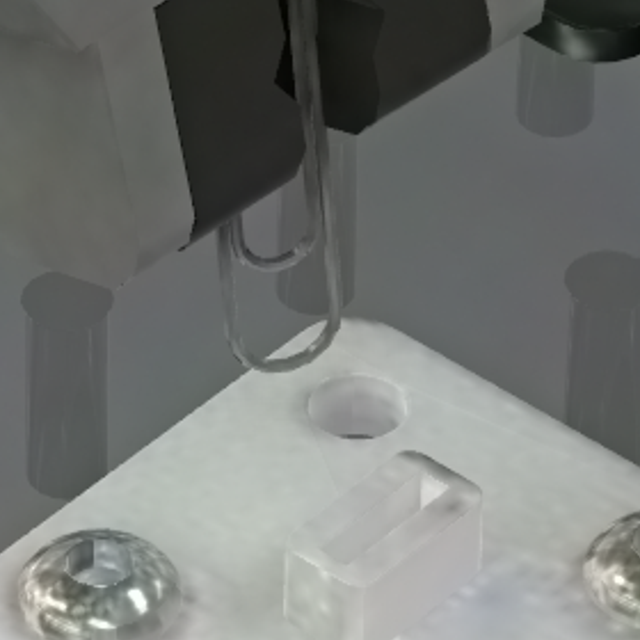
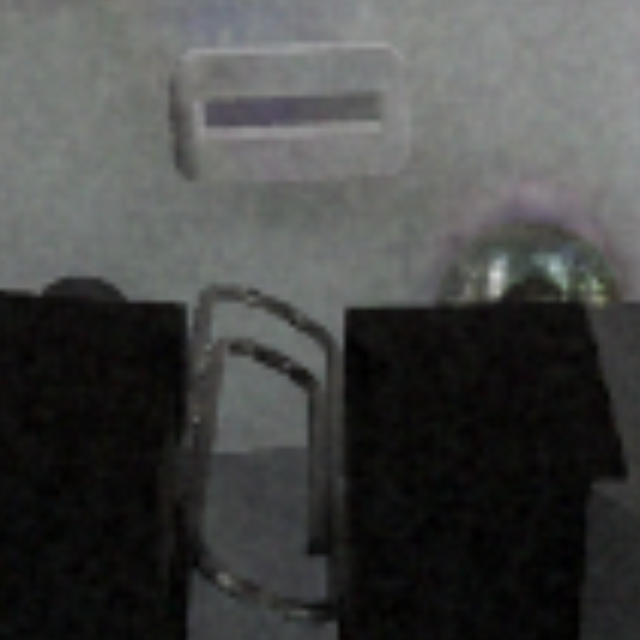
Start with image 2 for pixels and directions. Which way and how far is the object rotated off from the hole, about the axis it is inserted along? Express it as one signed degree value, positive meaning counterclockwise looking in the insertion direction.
-30°
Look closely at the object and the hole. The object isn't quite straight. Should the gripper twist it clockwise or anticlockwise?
anticlockwise
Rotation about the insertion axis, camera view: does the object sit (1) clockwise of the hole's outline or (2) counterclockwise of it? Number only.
1
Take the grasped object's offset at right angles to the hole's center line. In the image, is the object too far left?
Yes
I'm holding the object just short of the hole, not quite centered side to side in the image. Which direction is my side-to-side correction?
Rightward.
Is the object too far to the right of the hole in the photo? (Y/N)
N
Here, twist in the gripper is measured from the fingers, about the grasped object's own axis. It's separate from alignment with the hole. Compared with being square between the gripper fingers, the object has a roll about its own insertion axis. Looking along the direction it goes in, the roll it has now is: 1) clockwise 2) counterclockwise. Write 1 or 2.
1
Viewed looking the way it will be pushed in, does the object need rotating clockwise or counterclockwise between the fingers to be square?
counterclockwise
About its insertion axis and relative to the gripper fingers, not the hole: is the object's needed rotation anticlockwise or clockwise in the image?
anticlockwise
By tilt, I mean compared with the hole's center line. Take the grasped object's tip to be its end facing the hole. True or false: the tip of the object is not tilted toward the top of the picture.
False
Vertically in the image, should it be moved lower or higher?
Higher
